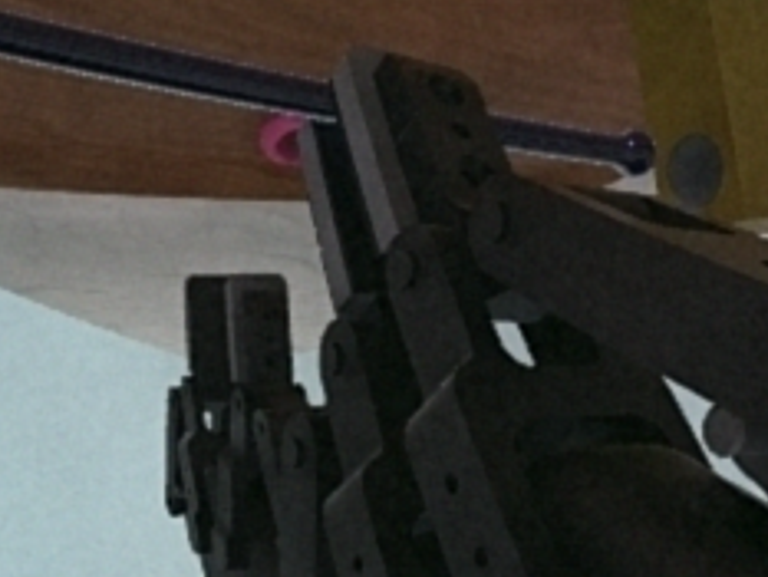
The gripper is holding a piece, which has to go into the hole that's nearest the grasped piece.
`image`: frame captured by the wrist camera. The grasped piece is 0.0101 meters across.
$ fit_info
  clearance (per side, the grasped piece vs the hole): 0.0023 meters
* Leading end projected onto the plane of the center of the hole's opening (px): [682, 156]
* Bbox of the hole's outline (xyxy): [669, 136, 721, 205]
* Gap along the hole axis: 11 mm
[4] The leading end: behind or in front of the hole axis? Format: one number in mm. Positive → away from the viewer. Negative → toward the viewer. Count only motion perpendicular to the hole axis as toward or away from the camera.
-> 3
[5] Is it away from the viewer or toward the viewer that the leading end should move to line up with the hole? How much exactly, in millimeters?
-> 3 mm toward
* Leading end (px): [647, 155]
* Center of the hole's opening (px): [694, 170]
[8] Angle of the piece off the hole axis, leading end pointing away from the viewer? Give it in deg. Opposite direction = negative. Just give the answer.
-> 1
